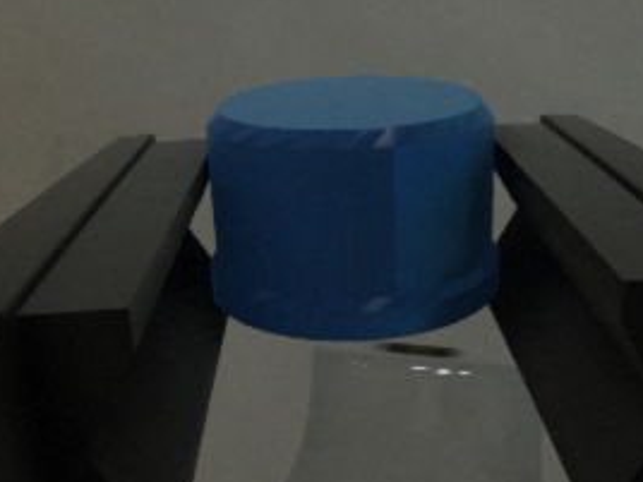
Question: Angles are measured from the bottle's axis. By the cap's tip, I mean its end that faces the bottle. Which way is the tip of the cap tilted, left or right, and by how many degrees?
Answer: Right, 5.8 degrees

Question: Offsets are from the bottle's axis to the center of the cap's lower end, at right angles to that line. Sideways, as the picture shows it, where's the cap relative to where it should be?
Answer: Too far left

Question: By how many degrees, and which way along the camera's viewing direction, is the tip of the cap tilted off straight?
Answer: 22.0° away from the camera
